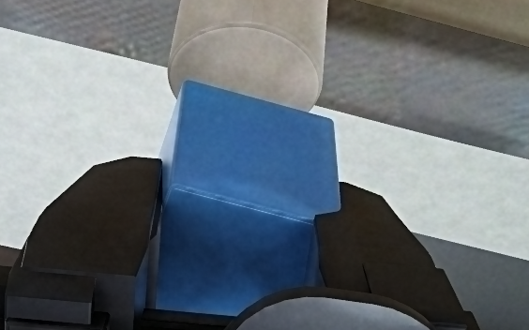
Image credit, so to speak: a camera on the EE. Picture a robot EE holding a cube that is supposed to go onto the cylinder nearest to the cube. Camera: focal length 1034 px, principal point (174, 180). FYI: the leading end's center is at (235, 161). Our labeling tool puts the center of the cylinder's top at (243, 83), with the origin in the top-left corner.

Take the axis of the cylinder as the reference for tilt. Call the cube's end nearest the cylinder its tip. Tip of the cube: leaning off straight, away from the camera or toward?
Away
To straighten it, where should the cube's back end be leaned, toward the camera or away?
It should be leaned away from the camera.
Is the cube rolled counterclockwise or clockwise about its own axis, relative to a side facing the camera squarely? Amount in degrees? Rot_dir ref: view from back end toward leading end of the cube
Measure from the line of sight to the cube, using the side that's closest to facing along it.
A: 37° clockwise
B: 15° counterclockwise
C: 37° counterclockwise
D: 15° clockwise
D
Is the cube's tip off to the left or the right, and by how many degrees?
The left, 3°
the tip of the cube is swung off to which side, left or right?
left
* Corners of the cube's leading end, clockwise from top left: (184, 76), (335, 118), (282, 237), (143, 201)
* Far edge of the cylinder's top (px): (236, 135)
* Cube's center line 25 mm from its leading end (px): (231, 254)
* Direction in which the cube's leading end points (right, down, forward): [0.08, -0.60, 0.79]
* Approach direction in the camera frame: [0.14, -0.77, 0.63]
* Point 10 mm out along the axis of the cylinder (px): (238, 122)
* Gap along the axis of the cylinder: 19.6 mm
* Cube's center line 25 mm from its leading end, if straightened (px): (220, 277)
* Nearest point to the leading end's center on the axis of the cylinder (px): (233, 161)
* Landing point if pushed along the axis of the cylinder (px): (246, 83)
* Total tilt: 14°
